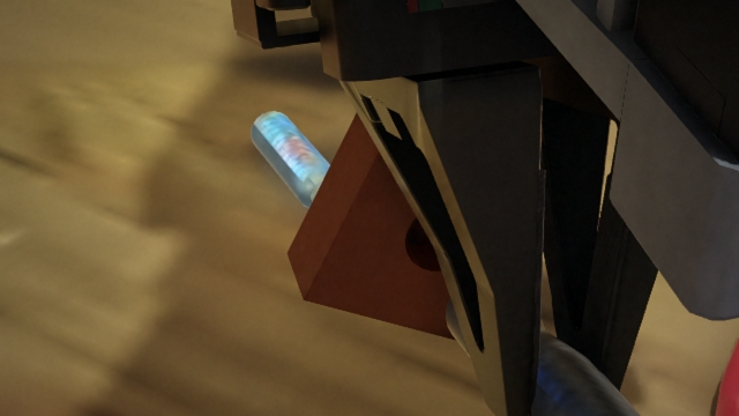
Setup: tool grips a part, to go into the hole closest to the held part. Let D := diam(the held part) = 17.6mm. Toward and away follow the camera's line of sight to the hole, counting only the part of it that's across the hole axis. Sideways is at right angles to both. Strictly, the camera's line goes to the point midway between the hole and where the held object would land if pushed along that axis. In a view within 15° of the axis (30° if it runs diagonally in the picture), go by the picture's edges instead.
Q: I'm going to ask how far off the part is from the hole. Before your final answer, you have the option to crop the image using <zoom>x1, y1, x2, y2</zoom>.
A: <zoom>330, 96, 650, 416</zoom>
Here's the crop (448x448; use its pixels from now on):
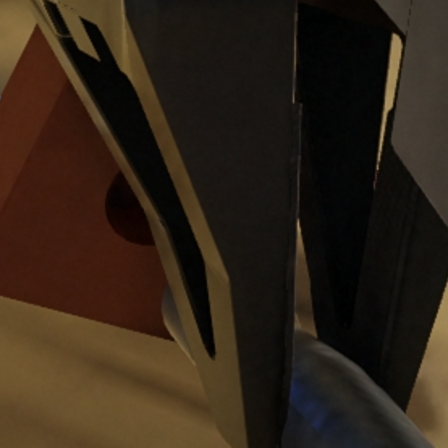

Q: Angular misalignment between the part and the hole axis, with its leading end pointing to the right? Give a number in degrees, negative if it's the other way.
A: -8

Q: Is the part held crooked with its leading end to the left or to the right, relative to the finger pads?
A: left

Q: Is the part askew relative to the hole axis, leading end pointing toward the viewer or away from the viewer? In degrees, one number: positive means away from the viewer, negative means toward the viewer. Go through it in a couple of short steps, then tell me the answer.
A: Leading end at x=210, y=300
30 mm back along its center line: x=287, y=377
If it were straight, that would be at x=274, y=415
The difference has a component of 23.9 px toward the viewer
At about 5.01 px/mm, that's 23.9 / 5.01 = 4.8 mm
Its rear end leans asin(4.8 / 30) = 9° that way, so its leading end points away from the viewer
Answer: 9
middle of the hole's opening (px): x=159, y=197
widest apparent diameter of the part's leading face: 104 px
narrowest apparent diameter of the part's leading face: 89 px
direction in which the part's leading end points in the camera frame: [-0.29, -0.30, 0.91]
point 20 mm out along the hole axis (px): x=195, y=260
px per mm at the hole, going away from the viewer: 4.7
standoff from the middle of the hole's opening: 26.7 mm
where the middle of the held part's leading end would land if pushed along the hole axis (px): x=162, y=213
